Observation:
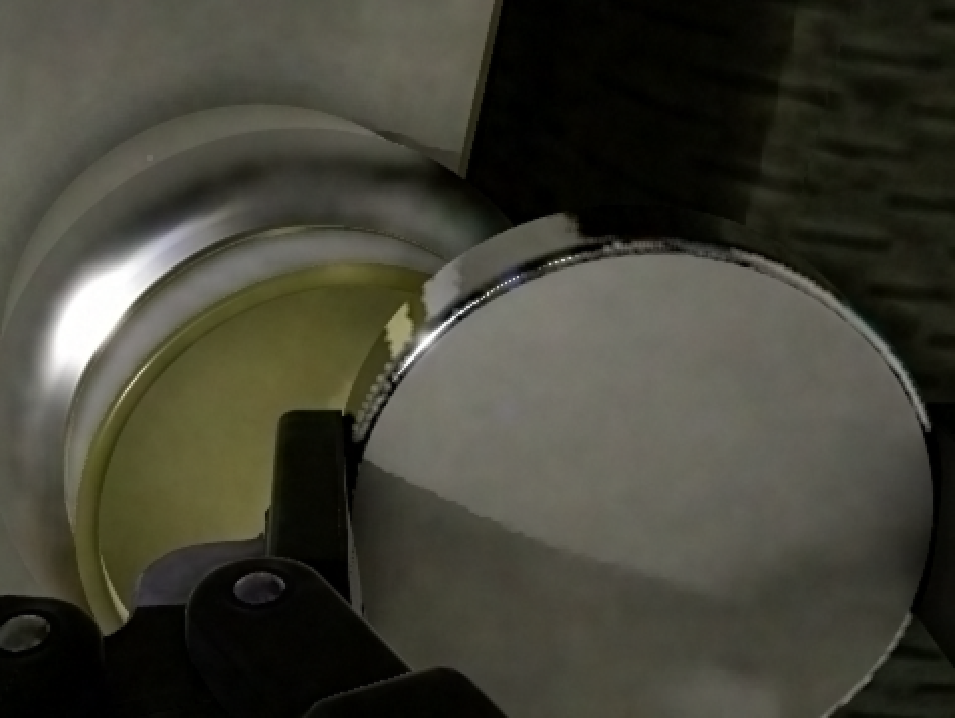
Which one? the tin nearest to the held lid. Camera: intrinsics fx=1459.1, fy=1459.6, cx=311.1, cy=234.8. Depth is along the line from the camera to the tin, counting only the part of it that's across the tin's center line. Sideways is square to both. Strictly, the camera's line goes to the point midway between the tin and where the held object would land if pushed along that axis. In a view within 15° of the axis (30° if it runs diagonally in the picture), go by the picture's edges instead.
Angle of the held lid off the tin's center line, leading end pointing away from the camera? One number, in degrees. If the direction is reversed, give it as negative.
+8
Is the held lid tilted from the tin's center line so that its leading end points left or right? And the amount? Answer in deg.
11 deg right
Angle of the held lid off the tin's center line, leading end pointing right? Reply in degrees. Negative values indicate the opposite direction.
+11
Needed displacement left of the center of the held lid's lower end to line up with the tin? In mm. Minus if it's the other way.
+28.3
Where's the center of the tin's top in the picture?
x=339, y=515
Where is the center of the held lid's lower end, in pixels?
x=615, y=475
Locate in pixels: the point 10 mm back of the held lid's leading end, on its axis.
x=633, y=515
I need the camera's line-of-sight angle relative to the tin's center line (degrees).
31
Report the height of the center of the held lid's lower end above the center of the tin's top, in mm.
9.5
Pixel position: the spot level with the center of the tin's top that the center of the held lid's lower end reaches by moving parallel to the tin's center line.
x=582, y=440
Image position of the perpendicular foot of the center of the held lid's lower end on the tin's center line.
x=360, y=555
